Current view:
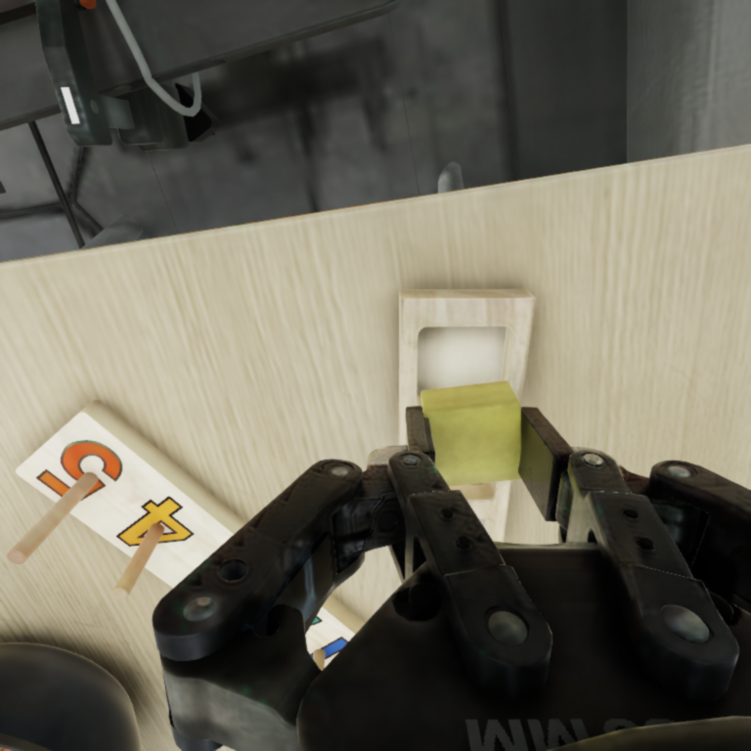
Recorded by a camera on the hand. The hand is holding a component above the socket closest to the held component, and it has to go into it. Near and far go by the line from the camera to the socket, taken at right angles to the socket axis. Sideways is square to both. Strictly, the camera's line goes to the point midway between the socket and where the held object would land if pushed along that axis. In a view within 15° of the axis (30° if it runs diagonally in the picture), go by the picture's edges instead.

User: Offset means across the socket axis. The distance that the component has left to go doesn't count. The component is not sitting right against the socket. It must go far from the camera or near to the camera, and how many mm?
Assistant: Near to the camera, by 3.3 mm.
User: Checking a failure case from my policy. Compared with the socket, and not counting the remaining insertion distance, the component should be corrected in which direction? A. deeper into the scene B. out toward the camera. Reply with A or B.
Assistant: B
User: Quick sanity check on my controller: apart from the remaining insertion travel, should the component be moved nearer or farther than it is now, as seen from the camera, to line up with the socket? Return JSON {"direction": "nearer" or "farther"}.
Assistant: {"direction": "nearer"}
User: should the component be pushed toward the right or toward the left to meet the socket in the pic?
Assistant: toward the right
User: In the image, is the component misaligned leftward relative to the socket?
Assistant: Yes
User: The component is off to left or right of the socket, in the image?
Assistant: Left
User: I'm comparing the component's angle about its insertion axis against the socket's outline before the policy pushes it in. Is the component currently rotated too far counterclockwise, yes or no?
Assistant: Yes.
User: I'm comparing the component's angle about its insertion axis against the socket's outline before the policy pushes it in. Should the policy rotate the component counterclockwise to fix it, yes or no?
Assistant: No.
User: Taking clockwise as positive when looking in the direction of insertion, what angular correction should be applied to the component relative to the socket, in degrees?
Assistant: 8°
